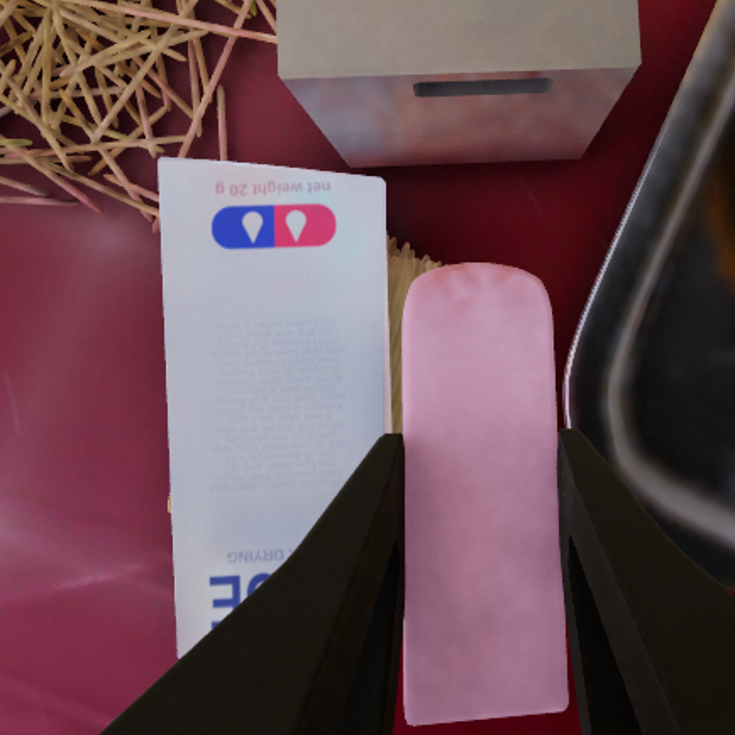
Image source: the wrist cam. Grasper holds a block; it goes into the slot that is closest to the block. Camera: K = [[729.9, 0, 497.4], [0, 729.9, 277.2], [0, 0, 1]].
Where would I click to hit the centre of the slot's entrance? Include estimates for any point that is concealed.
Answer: (483,87)

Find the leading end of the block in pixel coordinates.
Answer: (476,265)

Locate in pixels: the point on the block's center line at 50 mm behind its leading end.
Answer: (483,593)

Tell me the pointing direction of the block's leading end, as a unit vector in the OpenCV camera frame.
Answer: [-0.03, -0.98, 0.18]

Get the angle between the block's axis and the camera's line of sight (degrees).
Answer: 79°

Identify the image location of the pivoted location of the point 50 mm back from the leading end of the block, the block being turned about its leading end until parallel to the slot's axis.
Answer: (490,582)

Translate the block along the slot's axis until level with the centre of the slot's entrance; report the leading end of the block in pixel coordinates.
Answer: (467,65)

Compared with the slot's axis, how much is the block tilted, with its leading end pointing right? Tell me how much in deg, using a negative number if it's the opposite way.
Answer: 1

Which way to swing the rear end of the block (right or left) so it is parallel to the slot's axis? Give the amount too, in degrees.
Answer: right, 1°

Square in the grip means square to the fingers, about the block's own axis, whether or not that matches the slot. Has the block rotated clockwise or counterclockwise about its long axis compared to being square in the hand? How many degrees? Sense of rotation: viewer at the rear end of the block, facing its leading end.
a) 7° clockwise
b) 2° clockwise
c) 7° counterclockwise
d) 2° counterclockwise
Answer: a

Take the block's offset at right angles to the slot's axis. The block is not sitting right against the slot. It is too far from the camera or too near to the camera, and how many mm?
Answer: Too near to the camera, by 11.4 mm.

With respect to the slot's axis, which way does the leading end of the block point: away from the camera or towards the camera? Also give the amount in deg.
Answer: away, 6°

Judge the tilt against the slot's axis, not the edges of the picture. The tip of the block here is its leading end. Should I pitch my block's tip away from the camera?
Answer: No.

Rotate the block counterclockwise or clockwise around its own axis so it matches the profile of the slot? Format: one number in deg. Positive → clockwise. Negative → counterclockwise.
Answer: -7

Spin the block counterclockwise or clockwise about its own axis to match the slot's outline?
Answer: counterclockwise
